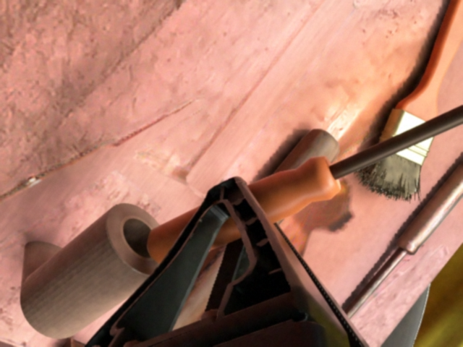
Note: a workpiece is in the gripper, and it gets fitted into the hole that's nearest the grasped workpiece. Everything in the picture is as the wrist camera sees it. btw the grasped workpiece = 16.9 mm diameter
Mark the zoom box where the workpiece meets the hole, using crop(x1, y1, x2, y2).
crop(90, 110, 320, 340)
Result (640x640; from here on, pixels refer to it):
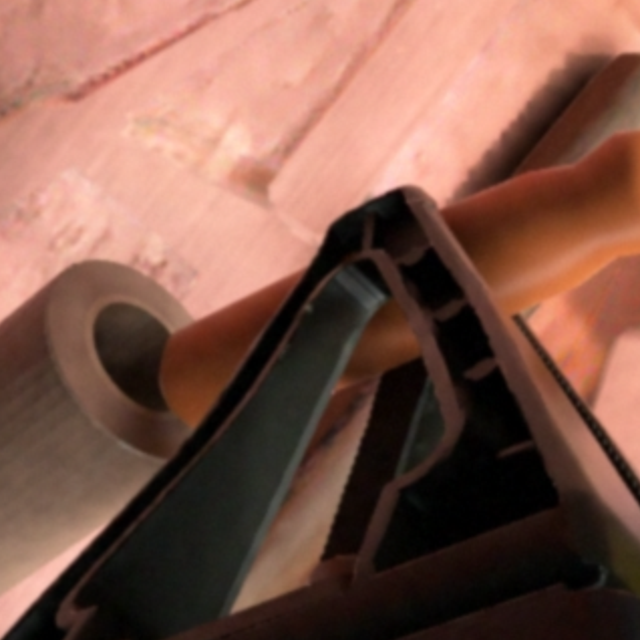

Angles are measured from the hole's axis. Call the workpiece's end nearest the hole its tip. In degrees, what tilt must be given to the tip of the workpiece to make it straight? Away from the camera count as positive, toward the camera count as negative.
-4°

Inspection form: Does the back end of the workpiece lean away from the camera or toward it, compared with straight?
The back end leans 4° toward the camera.

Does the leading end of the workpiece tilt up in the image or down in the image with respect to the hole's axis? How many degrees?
up, 10°

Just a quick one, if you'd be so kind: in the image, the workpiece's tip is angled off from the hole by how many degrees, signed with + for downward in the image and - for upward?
-10°

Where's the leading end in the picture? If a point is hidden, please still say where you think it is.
(181, 389)

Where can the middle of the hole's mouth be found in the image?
(143, 355)

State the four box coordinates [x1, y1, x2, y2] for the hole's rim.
[93, 302, 190, 411]

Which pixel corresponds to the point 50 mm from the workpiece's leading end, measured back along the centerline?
(477, 259)

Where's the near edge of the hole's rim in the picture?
(109, 378)

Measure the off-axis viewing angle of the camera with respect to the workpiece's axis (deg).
52°

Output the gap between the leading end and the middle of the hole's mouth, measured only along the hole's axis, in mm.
3 mm

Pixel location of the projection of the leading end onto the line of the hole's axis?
(154, 347)

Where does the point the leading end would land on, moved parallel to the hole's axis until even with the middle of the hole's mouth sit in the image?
(169, 397)
